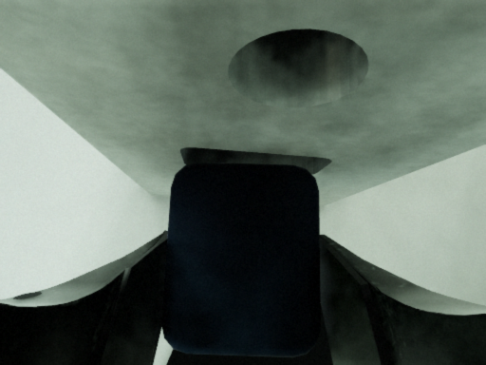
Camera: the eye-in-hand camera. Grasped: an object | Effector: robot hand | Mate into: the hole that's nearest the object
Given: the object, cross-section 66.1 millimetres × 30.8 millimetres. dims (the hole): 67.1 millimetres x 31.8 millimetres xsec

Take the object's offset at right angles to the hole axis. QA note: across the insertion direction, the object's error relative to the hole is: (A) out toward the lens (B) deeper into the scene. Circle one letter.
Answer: B
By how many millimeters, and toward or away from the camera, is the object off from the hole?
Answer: 3.7 mm away from the camera.
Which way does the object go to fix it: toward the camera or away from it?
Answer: Toward the camera, 3.7 mm.
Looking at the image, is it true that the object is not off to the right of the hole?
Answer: Yes
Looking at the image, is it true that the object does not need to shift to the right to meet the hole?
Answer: No
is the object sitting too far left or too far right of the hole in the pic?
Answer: too far left
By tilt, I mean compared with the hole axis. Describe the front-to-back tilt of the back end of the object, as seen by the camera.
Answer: Leaning away from the camera
